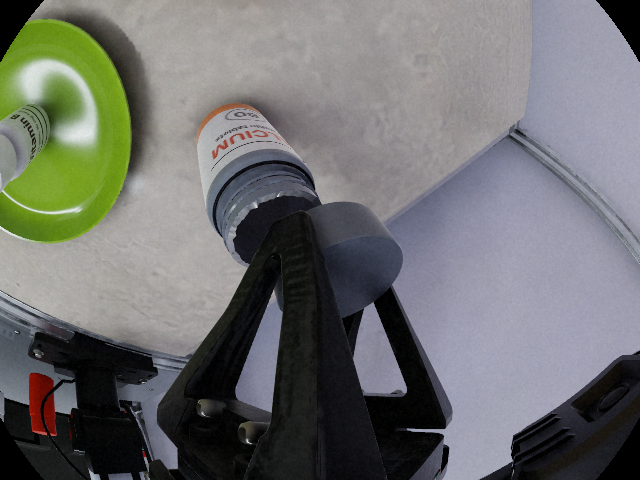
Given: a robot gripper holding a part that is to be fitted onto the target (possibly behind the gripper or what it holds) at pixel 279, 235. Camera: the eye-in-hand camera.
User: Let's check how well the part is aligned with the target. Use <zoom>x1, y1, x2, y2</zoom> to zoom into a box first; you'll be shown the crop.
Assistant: <zoom>180, 110, 460, 390</zoom>
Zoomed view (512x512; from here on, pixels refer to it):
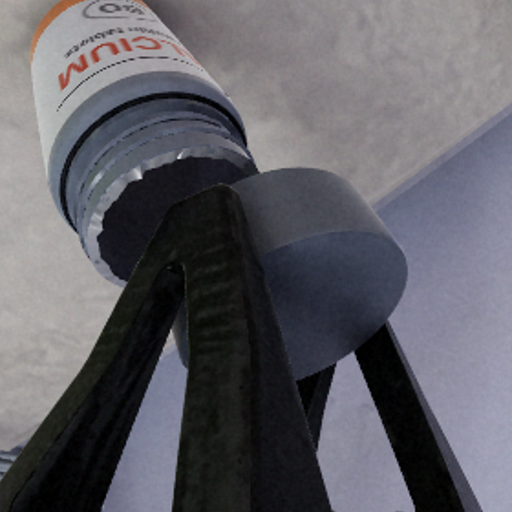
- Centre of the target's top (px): (181, 228)
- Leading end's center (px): (269, 261)
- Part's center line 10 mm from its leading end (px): (286, 295)
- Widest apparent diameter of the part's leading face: 223 px
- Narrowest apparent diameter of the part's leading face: 145 px
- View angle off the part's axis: 51°
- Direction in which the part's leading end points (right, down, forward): [-0.33, -0.66, 0.68]
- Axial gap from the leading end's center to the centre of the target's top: 10.4 mm
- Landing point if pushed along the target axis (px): (249, 229)

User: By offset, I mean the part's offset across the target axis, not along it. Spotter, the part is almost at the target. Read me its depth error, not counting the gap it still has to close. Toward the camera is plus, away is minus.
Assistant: -12.1 mm

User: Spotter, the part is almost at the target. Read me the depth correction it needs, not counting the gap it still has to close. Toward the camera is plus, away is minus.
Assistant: +12.1 mm

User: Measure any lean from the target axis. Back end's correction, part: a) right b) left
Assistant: a

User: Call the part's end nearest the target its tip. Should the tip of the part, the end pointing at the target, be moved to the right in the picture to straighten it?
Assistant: No

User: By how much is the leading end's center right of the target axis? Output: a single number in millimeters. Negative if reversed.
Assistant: 12.9

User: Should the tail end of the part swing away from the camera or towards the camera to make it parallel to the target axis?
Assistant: Away

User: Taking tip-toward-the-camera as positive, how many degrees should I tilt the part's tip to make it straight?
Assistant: 6 degrees
